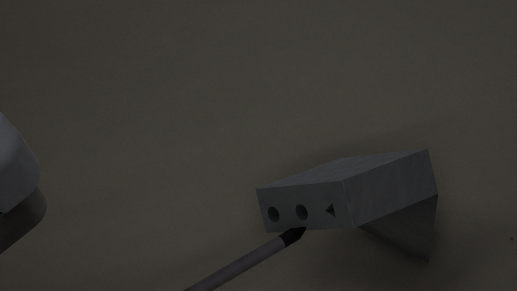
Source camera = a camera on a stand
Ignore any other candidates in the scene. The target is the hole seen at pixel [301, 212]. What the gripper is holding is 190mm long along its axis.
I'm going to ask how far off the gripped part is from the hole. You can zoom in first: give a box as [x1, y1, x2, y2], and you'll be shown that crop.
[240, 160, 360, 280]
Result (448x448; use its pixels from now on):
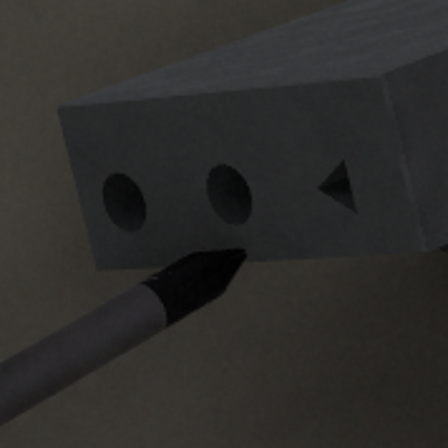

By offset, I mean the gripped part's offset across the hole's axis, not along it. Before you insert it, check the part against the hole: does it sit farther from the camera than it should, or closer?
Closer

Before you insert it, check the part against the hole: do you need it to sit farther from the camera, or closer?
Farther

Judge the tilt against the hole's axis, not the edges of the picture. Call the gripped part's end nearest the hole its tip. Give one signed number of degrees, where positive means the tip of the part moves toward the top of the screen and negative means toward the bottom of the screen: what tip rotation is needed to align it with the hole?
-7

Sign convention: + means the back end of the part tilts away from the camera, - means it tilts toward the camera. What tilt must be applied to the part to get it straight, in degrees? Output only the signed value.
-8

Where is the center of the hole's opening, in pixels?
x=229, y=195

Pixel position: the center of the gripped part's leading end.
x=243, y=252

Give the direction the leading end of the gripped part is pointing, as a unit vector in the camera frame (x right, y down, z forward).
[0.75, -0.39, 0.53]

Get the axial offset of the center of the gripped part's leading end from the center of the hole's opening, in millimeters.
1.8 mm

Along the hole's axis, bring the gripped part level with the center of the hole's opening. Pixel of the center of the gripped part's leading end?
x=257, y=247
